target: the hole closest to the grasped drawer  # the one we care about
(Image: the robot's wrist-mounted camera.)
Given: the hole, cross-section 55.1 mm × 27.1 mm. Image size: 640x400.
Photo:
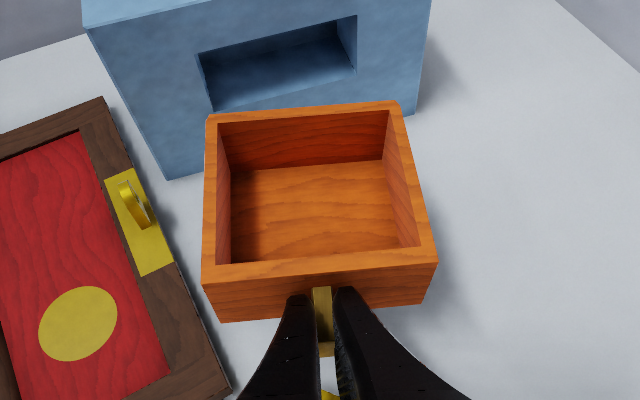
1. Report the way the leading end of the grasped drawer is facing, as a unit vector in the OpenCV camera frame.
[-0.10, -0.83, 0.54]
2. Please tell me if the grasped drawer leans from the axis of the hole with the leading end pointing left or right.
Right
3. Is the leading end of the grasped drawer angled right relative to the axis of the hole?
Yes
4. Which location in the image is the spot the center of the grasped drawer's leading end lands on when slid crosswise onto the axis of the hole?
[311, 145]
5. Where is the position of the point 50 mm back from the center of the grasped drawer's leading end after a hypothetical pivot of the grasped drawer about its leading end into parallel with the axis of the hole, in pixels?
[359, 282]
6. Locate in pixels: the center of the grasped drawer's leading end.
[304, 134]
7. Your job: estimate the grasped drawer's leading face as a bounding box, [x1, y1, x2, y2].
[207, 98, 396, 166]
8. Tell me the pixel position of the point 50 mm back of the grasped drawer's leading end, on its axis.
[321, 290]
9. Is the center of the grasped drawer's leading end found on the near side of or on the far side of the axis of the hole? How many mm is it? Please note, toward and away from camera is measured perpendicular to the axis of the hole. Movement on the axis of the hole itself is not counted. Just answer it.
Near side, 6.0 mm
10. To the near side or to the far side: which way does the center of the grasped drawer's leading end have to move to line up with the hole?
Far side
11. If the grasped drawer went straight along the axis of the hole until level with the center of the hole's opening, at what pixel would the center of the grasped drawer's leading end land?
[274, 54]
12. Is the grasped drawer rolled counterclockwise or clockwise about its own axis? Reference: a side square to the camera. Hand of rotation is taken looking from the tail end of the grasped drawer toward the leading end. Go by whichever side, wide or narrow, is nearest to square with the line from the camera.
Clockwise
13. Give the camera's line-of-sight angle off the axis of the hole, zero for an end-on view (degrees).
43 deg
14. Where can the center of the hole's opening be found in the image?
[281, 65]
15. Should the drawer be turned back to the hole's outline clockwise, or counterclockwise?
counterclockwise
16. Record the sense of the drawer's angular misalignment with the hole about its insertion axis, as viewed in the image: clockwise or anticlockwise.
clockwise
